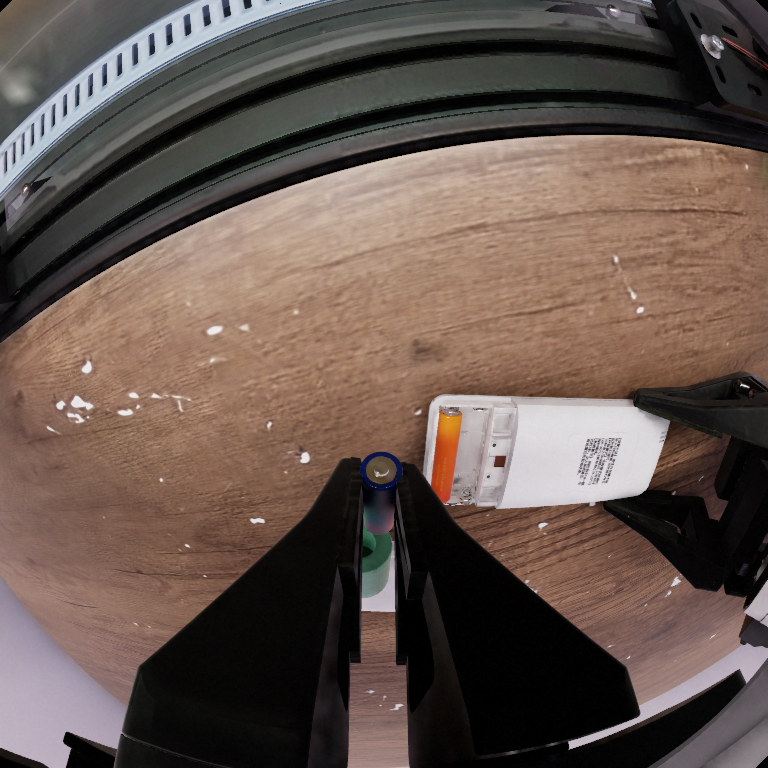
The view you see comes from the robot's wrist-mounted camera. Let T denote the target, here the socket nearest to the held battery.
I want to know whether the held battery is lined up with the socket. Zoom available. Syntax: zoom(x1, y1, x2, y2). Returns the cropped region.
zoom(270, 410, 450, 590)
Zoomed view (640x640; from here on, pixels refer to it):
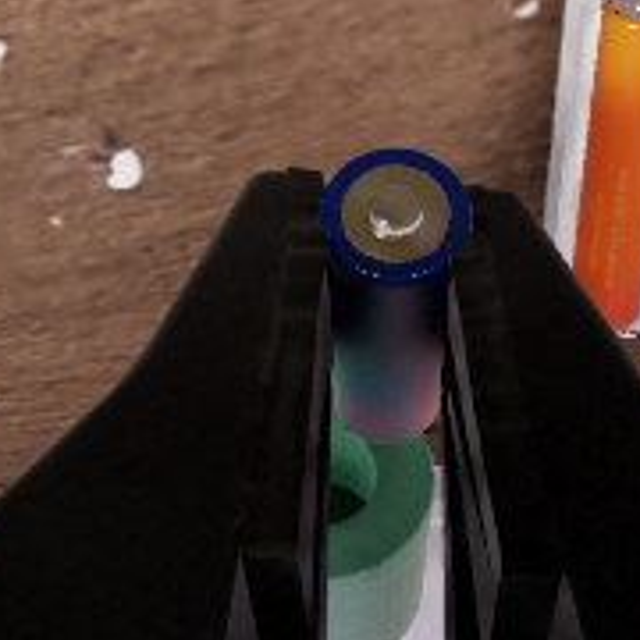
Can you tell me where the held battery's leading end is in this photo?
(387, 395)
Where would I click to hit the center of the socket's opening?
(319, 473)
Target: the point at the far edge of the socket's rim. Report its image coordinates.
(318, 422)
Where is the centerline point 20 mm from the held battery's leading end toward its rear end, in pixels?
(390, 328)
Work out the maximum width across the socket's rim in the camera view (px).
116
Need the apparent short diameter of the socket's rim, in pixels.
103
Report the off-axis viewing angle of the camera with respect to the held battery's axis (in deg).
16
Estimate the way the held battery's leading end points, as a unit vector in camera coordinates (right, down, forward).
[-0.03, 0.61, 0.79]
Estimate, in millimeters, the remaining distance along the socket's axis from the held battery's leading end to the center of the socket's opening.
10.2 mm
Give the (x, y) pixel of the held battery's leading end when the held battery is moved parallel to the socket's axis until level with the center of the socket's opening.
(386, 438)
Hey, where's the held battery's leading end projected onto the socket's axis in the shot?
(315, 433)
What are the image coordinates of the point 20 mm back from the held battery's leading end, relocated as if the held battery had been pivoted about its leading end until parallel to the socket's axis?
(389, 291)
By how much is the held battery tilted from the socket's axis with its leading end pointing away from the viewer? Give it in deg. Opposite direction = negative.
10
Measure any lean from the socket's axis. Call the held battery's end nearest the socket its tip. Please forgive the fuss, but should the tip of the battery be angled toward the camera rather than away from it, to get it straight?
Yes
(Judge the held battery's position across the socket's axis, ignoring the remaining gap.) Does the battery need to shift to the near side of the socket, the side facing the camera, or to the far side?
near
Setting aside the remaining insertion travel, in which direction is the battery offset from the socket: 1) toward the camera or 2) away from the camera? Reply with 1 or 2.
2
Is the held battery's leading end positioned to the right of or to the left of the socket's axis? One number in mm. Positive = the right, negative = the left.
6.9
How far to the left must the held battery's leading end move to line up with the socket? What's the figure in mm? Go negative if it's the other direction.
6.9
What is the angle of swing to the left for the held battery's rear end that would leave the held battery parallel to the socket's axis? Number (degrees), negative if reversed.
0
